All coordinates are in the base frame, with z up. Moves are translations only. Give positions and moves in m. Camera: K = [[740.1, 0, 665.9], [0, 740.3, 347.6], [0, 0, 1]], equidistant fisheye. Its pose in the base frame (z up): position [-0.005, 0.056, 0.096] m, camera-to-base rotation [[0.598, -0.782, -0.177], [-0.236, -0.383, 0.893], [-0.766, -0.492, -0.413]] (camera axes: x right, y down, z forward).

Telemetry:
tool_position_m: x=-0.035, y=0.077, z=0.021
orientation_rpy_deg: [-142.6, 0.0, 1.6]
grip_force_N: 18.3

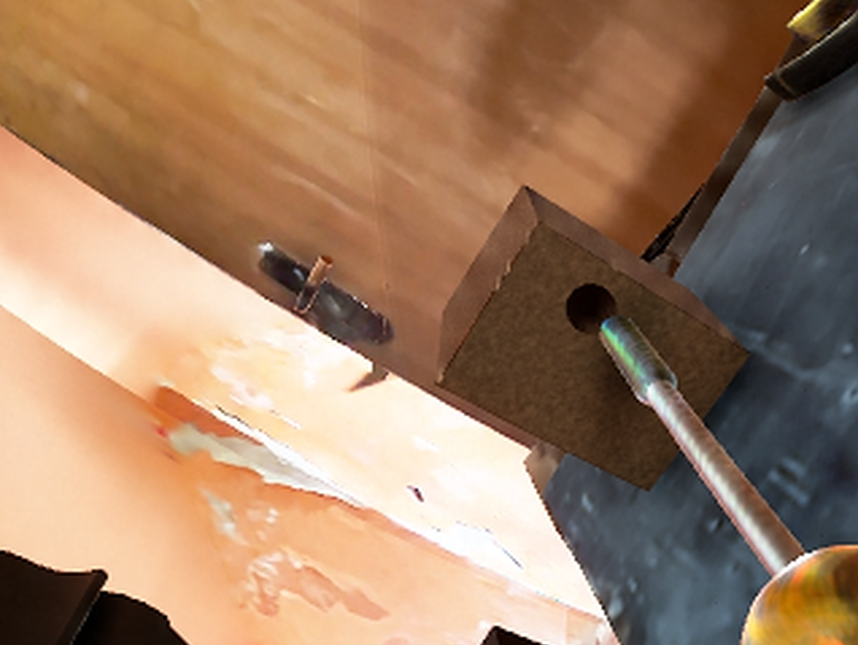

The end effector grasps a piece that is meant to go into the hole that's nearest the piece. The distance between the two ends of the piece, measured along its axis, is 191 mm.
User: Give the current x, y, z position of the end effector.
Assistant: x=-0.035, y=0.077, z=0.021

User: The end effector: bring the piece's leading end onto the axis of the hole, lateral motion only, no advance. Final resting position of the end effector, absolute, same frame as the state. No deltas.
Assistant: x=-0.034, y=0.077, z=0.029
